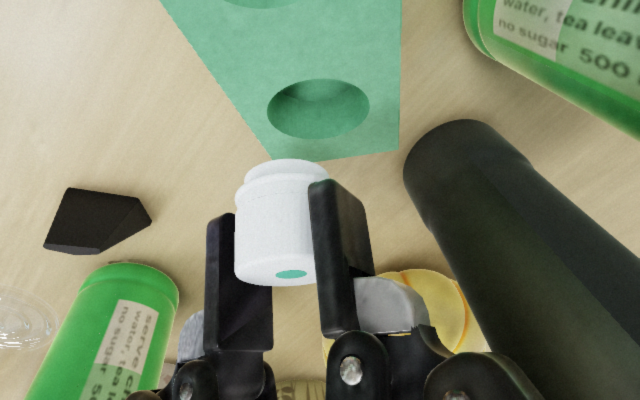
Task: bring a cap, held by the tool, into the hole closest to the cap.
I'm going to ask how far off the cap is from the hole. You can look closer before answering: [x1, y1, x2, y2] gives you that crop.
[120, 20, 440, 340]
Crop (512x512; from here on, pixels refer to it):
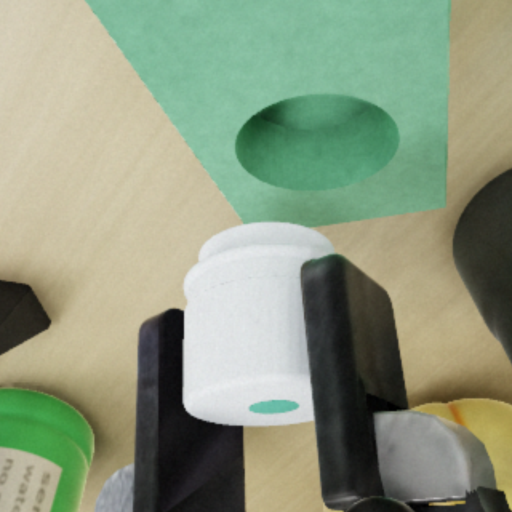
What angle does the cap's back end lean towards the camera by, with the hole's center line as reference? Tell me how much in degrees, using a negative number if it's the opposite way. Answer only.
5.1
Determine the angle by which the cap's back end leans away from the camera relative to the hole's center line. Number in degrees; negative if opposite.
-5.1
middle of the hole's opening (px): (317, 148)
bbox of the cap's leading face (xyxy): [198, 221, 334, 287]
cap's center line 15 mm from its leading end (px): (270, 331)
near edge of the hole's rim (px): (318, 93)
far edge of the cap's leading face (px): (272, 287)
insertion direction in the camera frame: [-0.07, -0.93, 0.35]
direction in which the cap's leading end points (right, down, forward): [-0.08, -0.90, 0.44]
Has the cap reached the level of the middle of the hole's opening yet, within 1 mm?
no
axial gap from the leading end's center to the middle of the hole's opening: 24 mm
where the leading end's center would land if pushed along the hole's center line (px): (263, 149)
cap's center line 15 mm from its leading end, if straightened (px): (270, 333)
